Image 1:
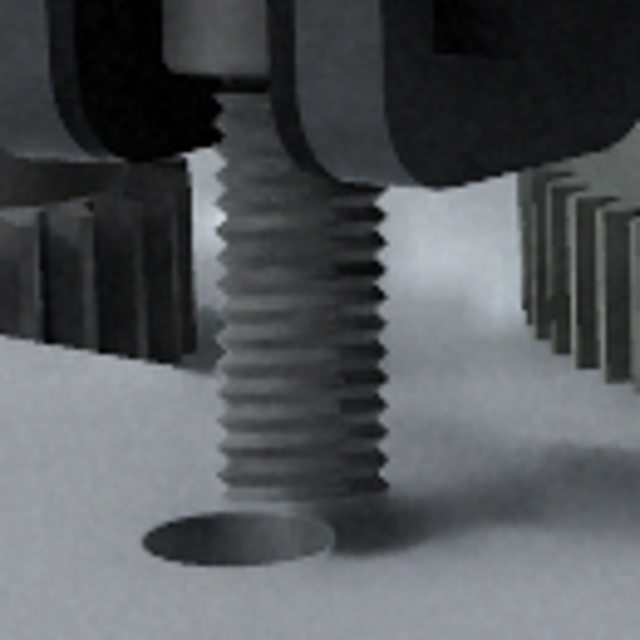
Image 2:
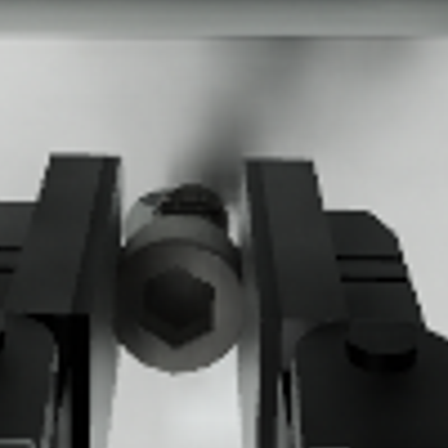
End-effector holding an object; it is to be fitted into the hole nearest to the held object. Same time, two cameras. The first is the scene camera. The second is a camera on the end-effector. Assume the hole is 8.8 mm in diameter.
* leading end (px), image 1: (302, 496)
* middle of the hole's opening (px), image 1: (238, 537)
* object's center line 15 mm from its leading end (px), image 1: (300, 181)
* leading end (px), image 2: (191, 220)
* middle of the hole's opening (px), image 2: (166, 227)
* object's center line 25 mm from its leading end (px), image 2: (178, 295)
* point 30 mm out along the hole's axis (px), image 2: (183, 380)
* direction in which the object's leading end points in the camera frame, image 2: [0.07, -0.11, 0.99]
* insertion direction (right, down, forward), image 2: [-0.04, -0.30, 0.95]
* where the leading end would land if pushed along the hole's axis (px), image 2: (189, 212)
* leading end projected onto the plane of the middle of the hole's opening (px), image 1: (304, 535)

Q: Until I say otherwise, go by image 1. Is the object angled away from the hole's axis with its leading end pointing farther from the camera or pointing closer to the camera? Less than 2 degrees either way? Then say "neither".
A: closer

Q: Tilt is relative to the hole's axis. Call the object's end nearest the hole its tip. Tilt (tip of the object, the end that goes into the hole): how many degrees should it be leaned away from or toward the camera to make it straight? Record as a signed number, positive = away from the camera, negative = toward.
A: 13°

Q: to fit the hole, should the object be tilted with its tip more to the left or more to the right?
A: right

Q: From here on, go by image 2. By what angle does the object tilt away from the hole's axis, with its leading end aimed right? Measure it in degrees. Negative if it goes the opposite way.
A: +5

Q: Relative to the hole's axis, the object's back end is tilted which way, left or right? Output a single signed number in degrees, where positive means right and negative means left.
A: -5

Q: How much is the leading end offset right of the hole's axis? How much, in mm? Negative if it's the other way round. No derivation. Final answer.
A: +2.7

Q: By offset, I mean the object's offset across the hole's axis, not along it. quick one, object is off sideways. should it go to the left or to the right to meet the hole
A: to the left

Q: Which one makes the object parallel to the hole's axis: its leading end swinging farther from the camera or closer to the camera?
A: closer

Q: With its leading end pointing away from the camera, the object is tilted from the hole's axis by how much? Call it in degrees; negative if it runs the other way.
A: +12
